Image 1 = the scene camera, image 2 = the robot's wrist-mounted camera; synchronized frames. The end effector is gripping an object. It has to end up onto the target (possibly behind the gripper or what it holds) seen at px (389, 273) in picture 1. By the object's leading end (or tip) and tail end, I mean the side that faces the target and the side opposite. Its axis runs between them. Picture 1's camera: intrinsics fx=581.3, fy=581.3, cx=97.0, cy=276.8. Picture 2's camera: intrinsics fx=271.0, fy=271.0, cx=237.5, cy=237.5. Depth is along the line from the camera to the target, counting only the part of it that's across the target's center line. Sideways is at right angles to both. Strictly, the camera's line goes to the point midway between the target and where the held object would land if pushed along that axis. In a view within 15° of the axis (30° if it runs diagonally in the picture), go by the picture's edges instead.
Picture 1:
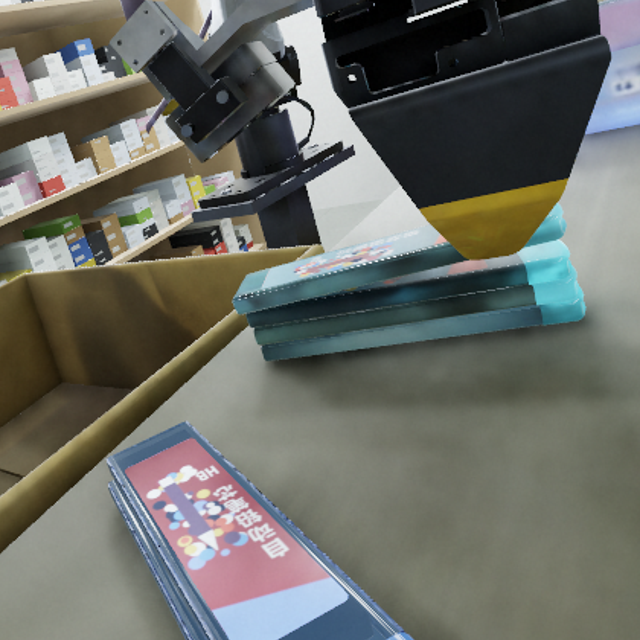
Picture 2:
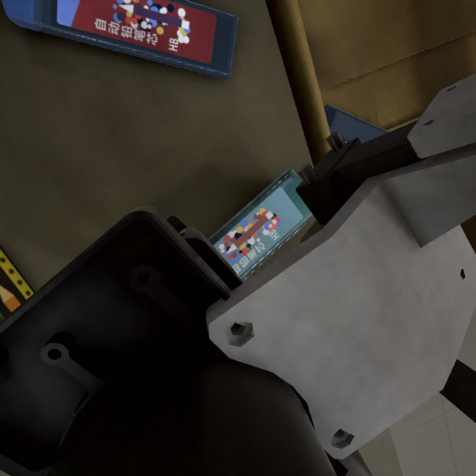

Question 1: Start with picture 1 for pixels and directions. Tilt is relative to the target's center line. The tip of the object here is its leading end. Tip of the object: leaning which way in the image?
Right

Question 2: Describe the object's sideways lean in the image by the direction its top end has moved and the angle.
Left, 5°

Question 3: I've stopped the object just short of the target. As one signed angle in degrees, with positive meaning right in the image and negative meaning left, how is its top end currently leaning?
-5°

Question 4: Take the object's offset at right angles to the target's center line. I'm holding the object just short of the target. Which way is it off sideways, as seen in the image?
Left.

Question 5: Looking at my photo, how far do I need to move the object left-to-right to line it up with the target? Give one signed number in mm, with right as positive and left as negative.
+1.4 mm

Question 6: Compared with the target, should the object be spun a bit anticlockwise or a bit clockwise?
anticlockwise

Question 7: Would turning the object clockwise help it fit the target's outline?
No.

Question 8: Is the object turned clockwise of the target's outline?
Yes.

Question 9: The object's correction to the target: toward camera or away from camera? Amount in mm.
Away from camera, 8.3 mm.
